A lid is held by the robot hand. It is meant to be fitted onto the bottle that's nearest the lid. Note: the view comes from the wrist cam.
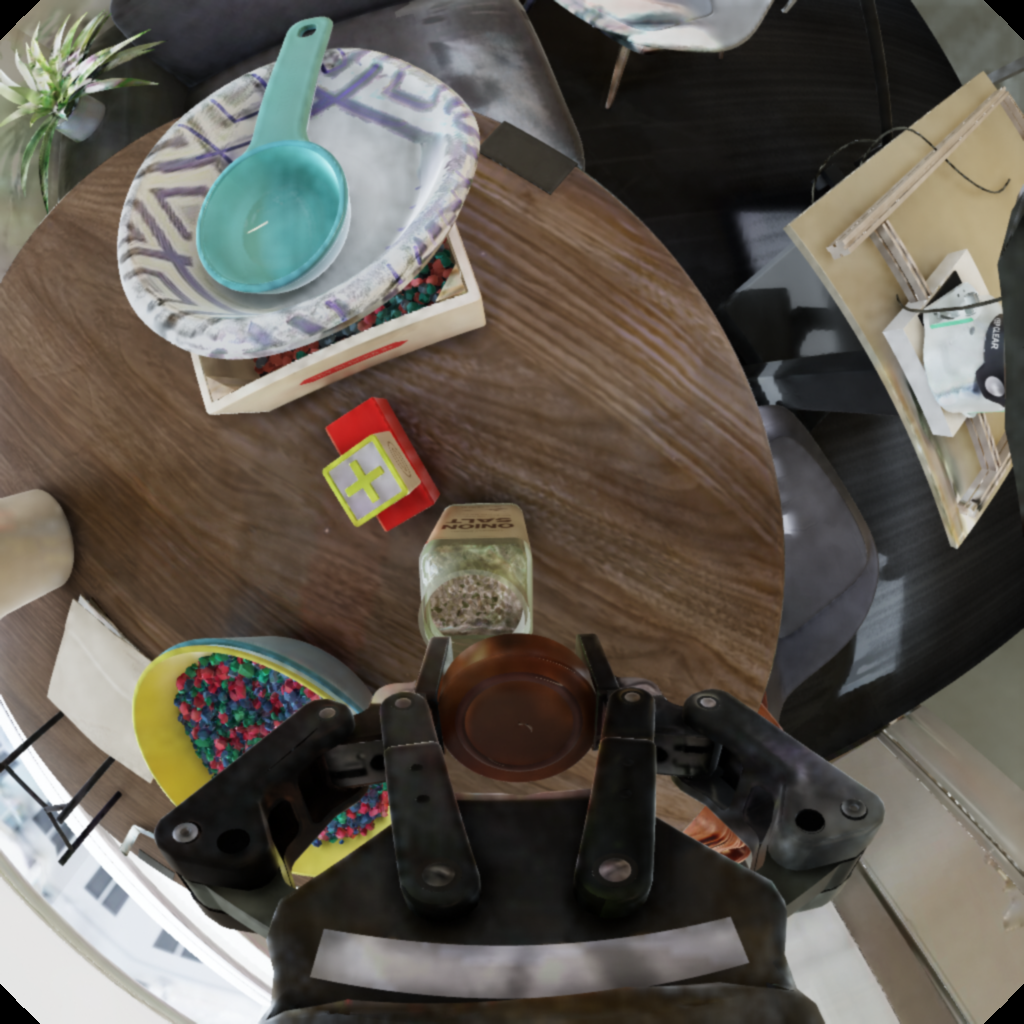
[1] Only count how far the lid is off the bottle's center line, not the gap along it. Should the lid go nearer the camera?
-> Yes
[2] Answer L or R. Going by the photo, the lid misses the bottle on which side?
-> R
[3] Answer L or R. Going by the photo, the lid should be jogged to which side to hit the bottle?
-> L
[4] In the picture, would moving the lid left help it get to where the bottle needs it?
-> Yes
